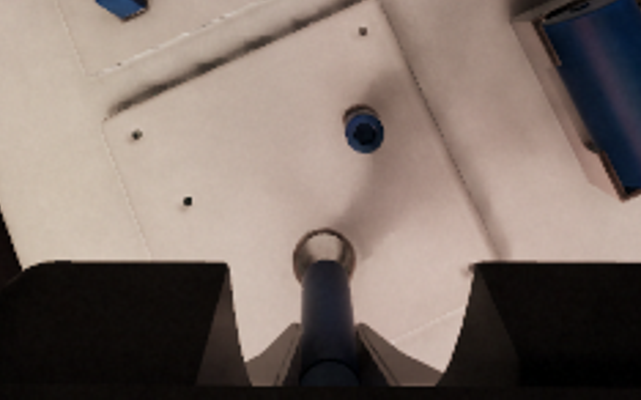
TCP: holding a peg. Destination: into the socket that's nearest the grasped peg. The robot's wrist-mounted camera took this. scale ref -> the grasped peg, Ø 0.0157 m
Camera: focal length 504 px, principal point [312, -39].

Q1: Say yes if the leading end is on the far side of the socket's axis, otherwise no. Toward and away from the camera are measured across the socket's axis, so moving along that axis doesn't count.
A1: yes
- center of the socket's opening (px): [324, 262]
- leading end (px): [325, 283]
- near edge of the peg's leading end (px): [324, 258]
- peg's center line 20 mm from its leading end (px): [327, 320]
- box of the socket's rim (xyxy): [298, 234, 350, 290]
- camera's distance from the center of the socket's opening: 20.5 cm
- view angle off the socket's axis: 24°
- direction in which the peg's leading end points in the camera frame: [0.01, 0.11, 0.99]
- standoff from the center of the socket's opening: 10.6 mm
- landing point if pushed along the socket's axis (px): [325, 267]
